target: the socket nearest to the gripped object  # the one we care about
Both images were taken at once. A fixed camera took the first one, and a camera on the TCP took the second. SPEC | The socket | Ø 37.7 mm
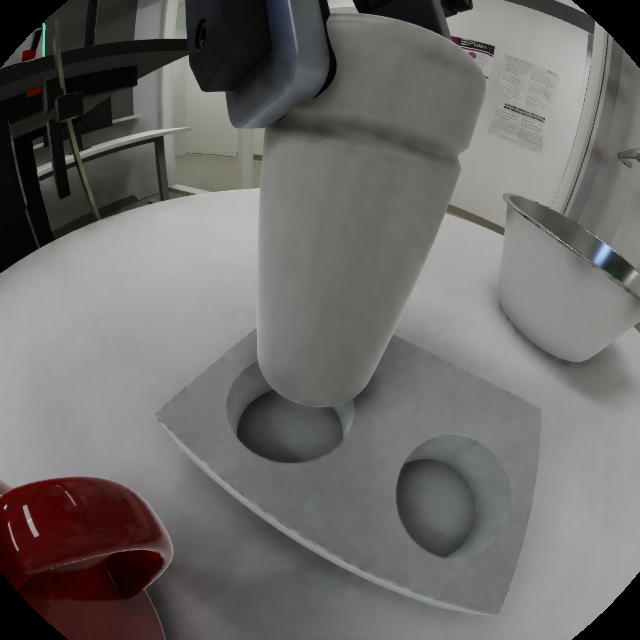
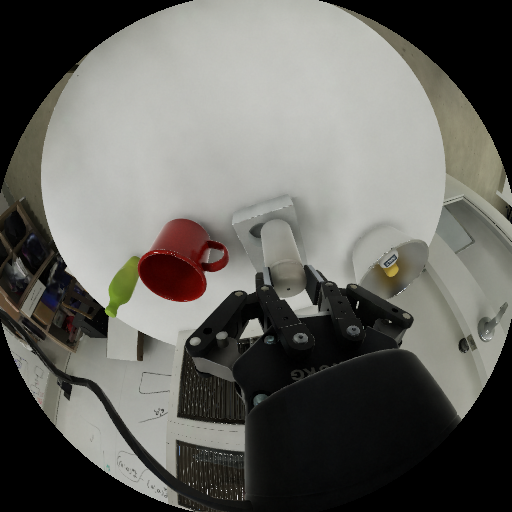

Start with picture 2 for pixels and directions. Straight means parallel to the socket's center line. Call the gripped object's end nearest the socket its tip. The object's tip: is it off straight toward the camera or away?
Toward, by 4°.

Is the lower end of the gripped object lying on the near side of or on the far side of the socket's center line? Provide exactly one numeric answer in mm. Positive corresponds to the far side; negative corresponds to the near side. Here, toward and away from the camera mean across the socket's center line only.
-5.1

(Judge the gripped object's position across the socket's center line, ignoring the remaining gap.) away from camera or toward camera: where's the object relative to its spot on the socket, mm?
toward camera, 5.1 mm
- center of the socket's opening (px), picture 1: [290, 402]
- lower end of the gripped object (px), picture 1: [315, 359]
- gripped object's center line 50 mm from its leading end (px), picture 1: [348, 211]
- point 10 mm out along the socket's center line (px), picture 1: [290, 382]
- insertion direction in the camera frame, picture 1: [-0.09, 0.74, 0.67]
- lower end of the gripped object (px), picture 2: [275, 230]
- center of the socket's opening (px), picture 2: [263, 235]
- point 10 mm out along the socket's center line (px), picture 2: [263, 240]
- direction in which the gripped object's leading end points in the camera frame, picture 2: [-0.06, -0.71, 0.70]
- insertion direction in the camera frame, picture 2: [-0.04, -0.66, 0.75]
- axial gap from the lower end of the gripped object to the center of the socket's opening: 1.7 mm
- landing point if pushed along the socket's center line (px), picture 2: [275, 230]
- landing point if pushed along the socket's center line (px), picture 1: [314, 362]
